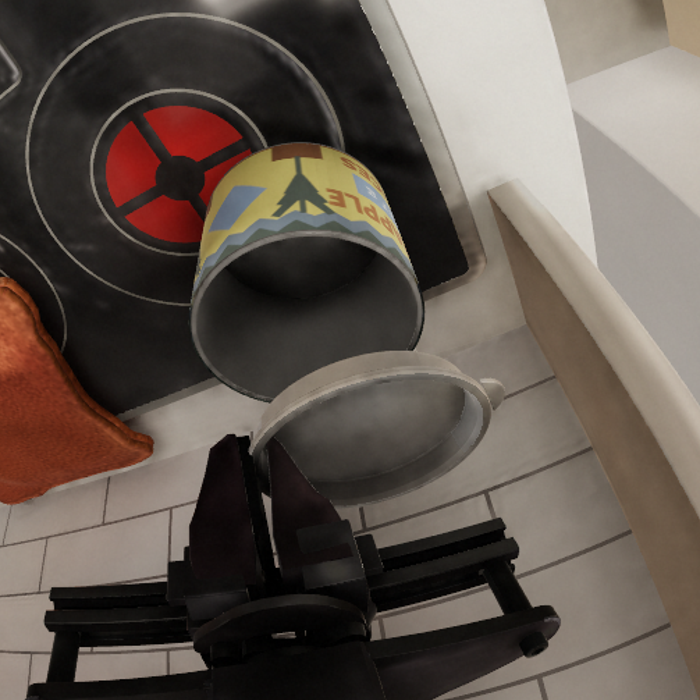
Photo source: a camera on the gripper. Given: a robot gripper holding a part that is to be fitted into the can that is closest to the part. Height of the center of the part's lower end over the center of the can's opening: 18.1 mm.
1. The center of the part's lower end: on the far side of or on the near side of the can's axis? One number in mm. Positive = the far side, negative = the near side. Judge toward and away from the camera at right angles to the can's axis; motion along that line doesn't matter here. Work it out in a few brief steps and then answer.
Leading end at (365, 423), can at (308, 330)
Gap along the axis ≈ 18.1 mm
Pushed straight in, it lands at (356, 373)
Its miss has a component of 49.5 px to the far side
Scale that way ≈ 2.51 px/mm
Offset = 49.5 / 2.51 = 19.7 mm
Answer: +19.7
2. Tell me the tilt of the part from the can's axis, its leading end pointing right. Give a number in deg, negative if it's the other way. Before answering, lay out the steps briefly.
Leading end at (365, 423)
10 mm back along its center line: (374, 454)
If it were straight, that would be at (370, 454)
The difference has a component of 3.8 px right
At about 3.91 px/mm, that's 3.8 / 3.91 = 1.0 mm
Its rear end leans asin(1.0 / 10) = 6° that way, so its leading end points left
Answer: -6
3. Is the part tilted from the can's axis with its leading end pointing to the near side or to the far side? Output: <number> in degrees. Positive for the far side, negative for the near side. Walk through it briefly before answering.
If it were straight, the part would be seen about 54° from end-on
It's seen about 58° from end-on
Its rear end leans 58 - 54 = 4° to the far side, so its leading end points to the near side
Answer: -4
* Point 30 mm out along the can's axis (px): (317, 421)
